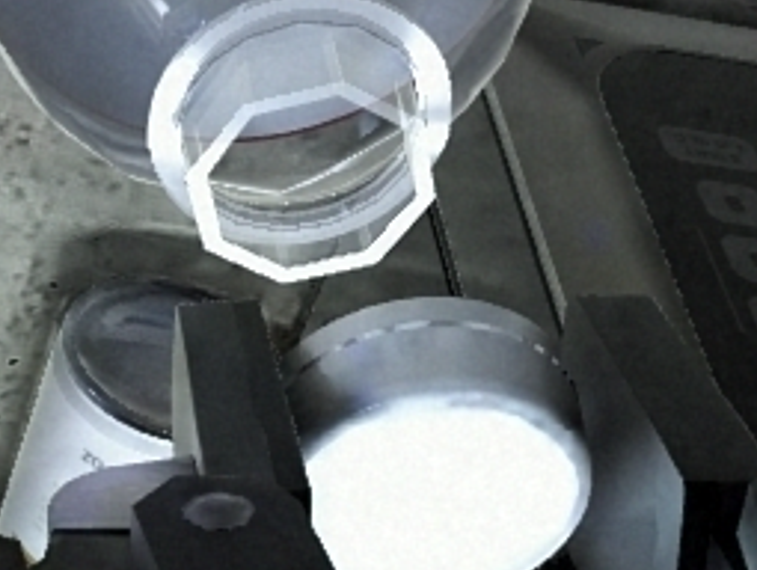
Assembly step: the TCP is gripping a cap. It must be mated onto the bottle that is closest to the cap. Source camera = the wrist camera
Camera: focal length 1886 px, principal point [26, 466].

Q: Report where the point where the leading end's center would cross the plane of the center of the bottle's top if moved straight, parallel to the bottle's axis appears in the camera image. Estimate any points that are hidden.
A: [373, 266]
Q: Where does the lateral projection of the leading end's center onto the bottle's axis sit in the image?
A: [344, 335]
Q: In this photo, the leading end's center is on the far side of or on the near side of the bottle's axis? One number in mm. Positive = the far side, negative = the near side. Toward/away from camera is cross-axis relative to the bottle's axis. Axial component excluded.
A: +11.1
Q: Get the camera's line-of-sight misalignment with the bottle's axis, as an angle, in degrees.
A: 39°
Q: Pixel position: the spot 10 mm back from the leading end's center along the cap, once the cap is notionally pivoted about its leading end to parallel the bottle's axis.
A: [428, 498]
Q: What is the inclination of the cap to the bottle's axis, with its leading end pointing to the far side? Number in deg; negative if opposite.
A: 0
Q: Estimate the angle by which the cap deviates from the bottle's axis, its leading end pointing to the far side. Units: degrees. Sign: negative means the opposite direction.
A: 0
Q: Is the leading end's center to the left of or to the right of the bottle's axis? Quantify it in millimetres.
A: Right, 3.8 mm
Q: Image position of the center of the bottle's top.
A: [313, 187]
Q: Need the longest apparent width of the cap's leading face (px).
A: 328 px
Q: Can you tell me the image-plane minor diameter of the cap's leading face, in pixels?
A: 222 px
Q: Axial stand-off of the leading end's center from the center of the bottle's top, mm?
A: 20.4 mm
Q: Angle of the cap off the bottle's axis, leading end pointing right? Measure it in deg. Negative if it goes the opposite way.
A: +1
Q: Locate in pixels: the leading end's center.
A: [409, 415]
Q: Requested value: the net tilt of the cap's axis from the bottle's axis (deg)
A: 1°
